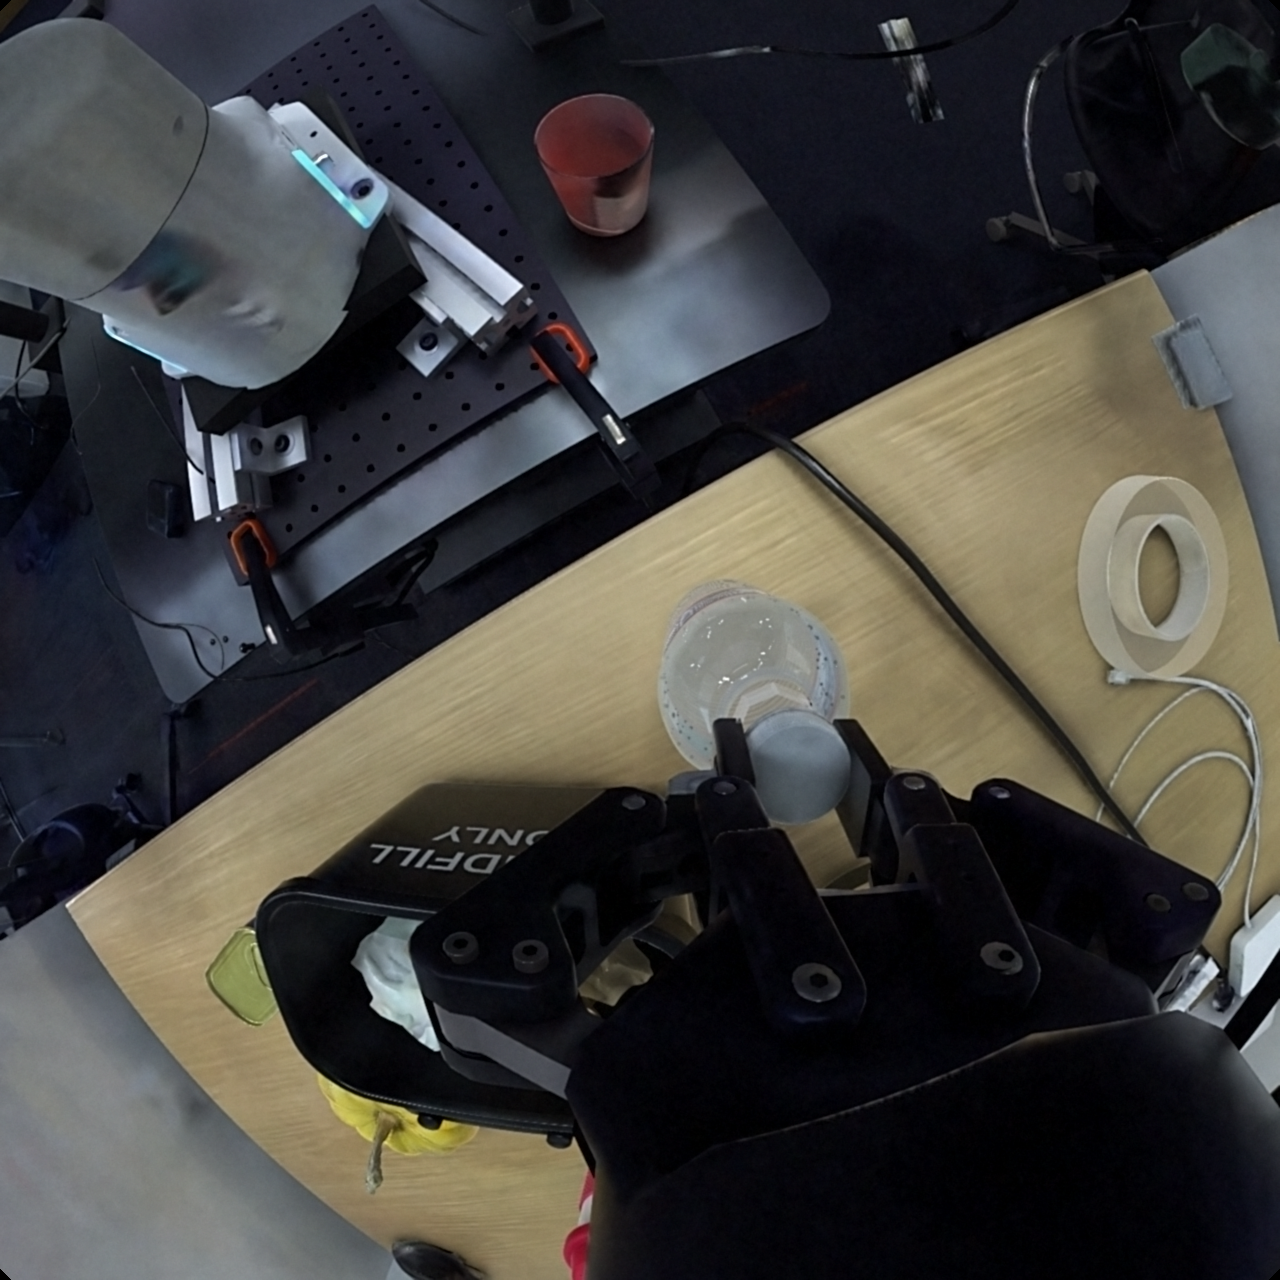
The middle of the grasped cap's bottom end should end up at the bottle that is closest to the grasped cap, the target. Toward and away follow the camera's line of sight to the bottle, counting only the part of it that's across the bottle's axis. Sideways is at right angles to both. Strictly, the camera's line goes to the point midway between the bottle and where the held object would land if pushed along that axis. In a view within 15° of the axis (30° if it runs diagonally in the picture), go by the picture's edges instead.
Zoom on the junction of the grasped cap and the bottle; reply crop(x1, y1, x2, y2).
crop(680, 670, 900, 890)
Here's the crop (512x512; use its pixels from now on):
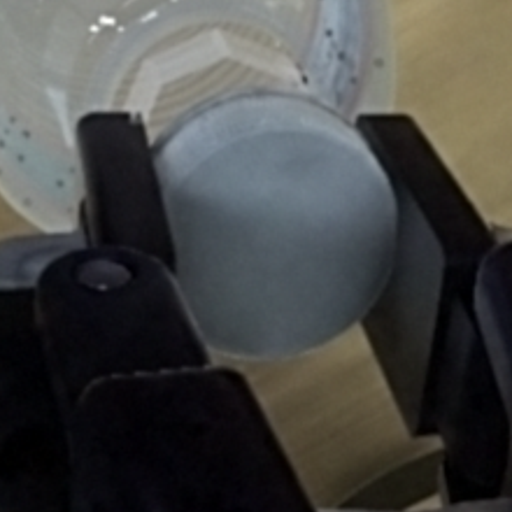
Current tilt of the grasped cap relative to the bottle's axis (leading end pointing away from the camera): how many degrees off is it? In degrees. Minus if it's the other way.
0.3
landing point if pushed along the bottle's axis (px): x=252, y=202
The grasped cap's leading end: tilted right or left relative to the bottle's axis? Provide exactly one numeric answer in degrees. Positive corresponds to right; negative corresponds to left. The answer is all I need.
-0.3
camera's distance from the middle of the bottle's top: 16.3 cm
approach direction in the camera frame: [0.06, -0.14, 0.99]
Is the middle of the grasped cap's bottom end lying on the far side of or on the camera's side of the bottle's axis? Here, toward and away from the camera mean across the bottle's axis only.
far side
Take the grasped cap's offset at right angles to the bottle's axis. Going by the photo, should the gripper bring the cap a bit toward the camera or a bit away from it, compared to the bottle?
A bit toward the camera, 8 mm.
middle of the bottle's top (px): x=225, y=146
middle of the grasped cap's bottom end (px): x=255, y=208
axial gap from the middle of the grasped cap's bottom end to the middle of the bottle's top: 2 mm
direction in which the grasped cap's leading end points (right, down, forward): [0.05, -0.13, 0.99]
